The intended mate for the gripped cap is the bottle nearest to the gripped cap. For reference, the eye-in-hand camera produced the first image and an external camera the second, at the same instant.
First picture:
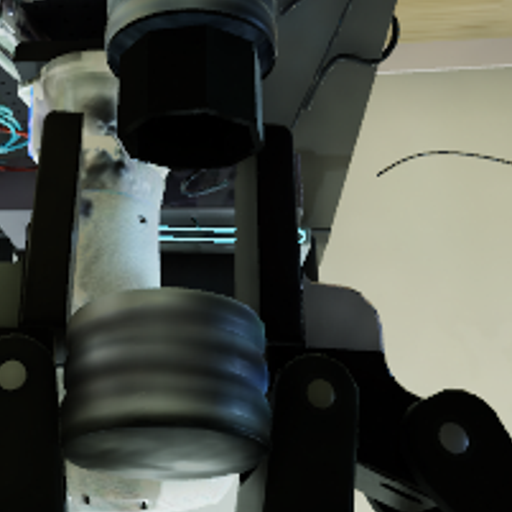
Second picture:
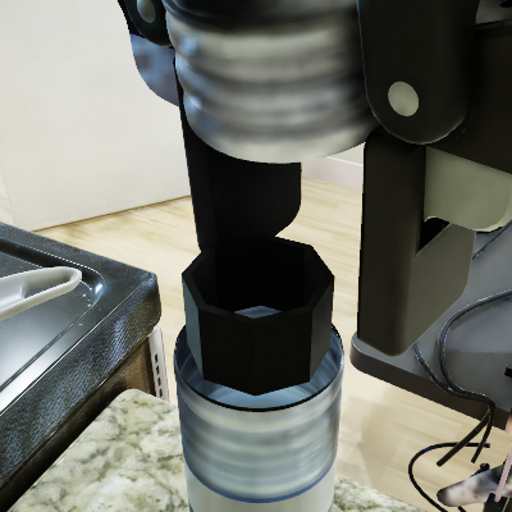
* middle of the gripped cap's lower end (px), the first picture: x=165, y=327
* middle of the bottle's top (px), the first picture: x=190, y=142
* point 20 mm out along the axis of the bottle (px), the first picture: x=189, y=263
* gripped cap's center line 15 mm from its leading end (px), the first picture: x=164, y=432
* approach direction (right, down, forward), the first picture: [0.03, -0.88, 0.47]
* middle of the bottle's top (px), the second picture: x=258, y=275
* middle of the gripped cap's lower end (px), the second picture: x=294, y=100
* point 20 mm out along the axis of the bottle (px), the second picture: x=256, y=162
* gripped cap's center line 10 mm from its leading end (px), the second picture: x=287, y=30
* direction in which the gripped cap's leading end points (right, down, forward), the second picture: [0.13, 0.69, 0.72]
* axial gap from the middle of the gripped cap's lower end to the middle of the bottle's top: 29 mm
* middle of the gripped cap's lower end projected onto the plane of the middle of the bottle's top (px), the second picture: x=290, y=270
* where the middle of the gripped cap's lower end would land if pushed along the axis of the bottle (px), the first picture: x=168, y=152
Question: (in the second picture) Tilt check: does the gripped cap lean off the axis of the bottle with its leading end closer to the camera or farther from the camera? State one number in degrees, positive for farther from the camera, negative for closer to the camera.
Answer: 7
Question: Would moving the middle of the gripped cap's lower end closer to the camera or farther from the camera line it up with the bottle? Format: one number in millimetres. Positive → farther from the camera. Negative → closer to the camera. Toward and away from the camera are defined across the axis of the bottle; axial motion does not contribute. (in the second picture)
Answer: -1
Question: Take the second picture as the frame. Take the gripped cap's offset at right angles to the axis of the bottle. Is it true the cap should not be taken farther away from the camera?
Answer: Yes
